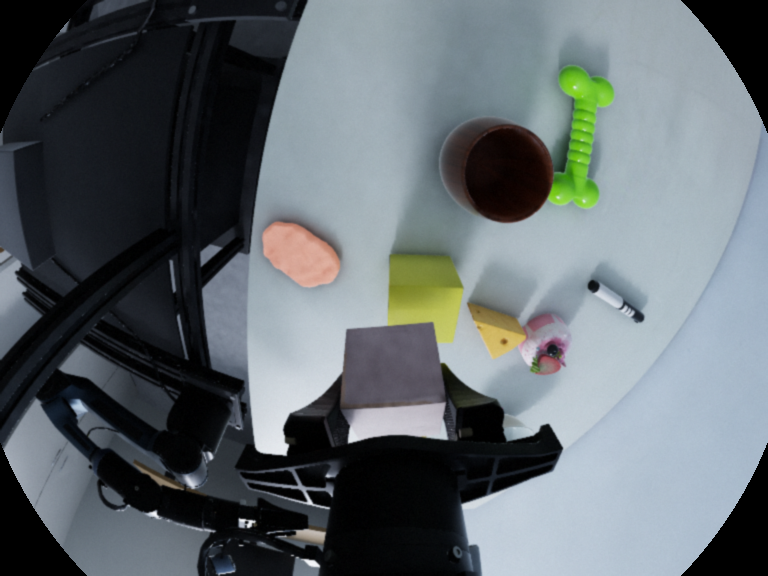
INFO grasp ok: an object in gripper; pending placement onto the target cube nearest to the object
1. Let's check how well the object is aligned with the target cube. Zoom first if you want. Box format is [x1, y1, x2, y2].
[280, 240, 550, 510]
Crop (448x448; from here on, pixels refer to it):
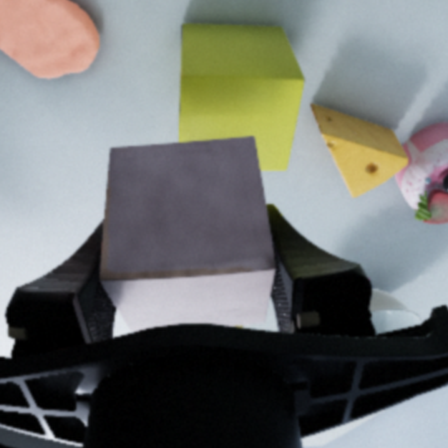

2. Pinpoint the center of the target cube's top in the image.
[238, 127]

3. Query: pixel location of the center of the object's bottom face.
[187, 183]

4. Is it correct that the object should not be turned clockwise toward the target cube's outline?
No

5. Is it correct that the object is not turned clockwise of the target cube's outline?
Yes

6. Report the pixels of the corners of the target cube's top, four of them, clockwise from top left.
[180, 75], [306, 78], [287, 172], [177, 171]

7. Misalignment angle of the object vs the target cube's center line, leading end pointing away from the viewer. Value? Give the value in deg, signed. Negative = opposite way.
-11

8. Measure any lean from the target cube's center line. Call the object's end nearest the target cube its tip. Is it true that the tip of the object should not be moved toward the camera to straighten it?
Yes

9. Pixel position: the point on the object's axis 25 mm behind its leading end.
[189, 230]

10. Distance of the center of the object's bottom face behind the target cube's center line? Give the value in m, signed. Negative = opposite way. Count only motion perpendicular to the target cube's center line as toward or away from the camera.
0.0040

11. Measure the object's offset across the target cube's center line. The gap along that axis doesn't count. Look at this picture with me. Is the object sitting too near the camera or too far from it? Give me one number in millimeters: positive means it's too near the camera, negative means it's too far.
-4.0 mm

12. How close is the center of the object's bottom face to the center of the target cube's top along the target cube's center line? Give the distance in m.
0.0330 m

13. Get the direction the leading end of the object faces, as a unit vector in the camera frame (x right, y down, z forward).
[-0.02, -0.67, 0.74]

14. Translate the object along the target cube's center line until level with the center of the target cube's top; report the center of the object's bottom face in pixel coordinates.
[187, 138]

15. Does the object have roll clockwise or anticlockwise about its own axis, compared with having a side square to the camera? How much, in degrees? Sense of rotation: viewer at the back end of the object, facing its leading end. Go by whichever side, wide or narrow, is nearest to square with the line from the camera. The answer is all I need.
3° anticlockwise

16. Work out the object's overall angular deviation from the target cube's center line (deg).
11
